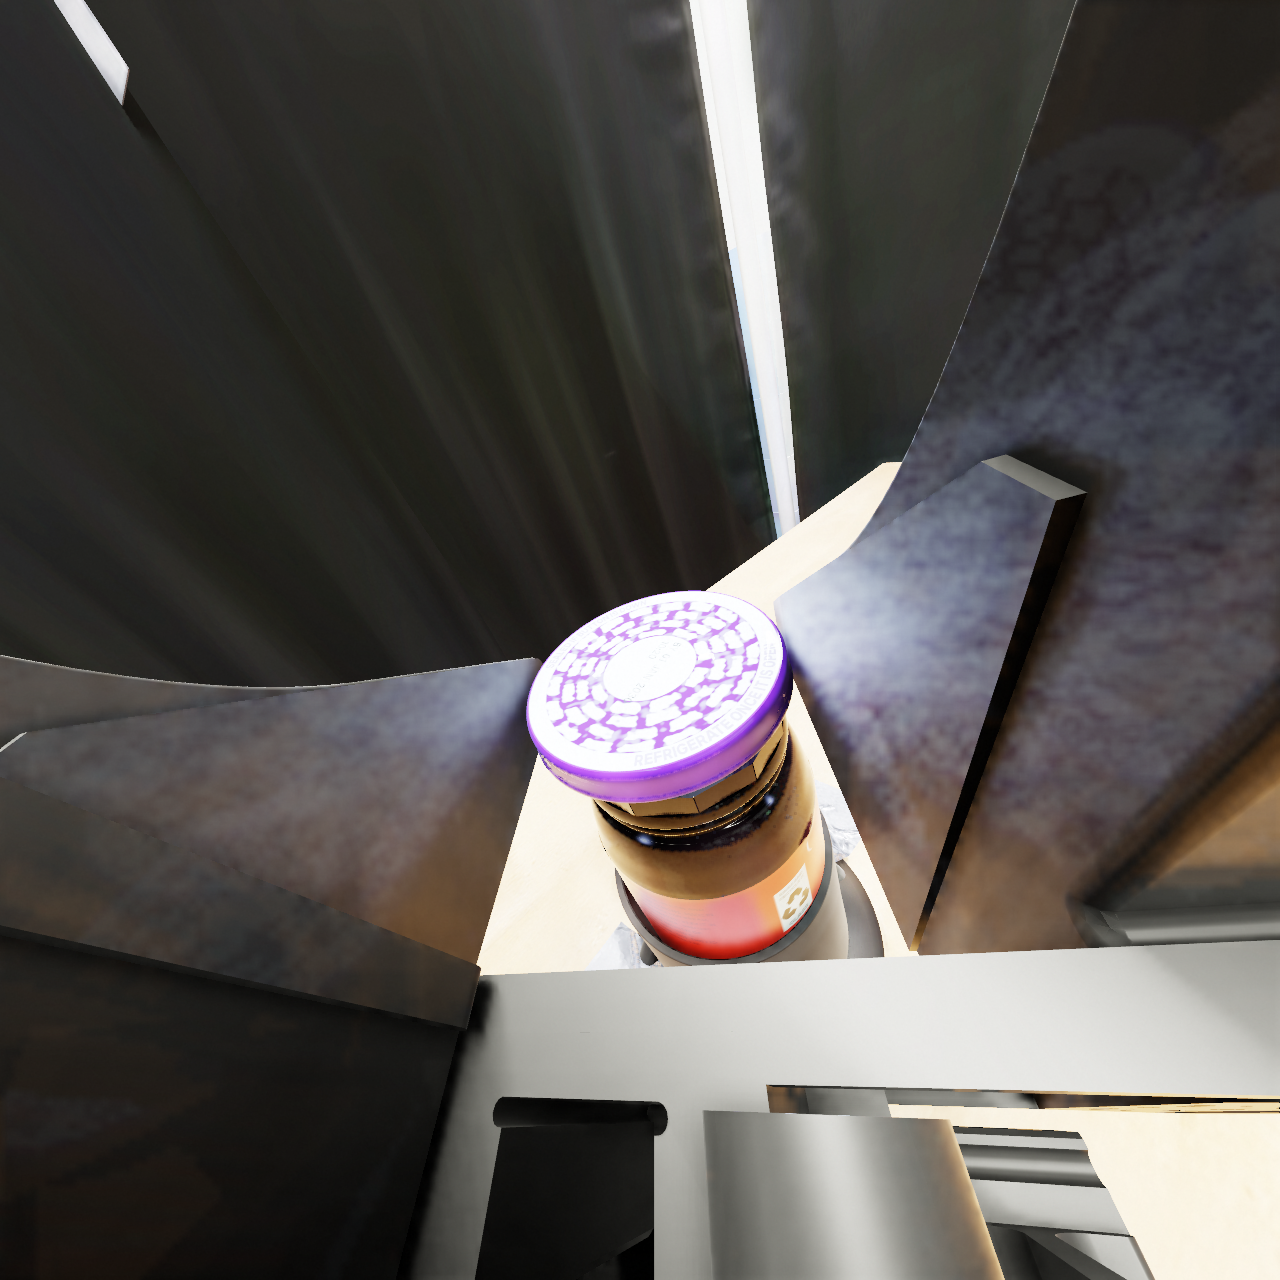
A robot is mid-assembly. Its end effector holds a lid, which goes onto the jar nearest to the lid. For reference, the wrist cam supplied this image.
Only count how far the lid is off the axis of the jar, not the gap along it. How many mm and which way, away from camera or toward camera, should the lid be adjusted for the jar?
5.2 mm away from the camera.
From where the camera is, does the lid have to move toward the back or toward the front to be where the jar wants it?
back
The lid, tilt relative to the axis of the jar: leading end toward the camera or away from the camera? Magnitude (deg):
Away, 3°
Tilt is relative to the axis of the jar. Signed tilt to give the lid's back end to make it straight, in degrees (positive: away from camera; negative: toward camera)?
+3°
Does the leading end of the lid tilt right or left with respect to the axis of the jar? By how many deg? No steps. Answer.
0°
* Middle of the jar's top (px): (670, 708)
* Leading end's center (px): (656, 686)
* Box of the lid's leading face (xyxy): [536, 610, 793, 804]
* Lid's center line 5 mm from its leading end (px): (651, 672)
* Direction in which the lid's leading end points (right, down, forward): [0.30, 0.77, 0.56]
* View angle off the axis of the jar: 49°
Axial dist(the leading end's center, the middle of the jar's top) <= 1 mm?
No
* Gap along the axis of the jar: 13.3 mm
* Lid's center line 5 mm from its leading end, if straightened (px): (651, 671)
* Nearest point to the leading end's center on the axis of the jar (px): (657, 673)
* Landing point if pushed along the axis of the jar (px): (670, 722)
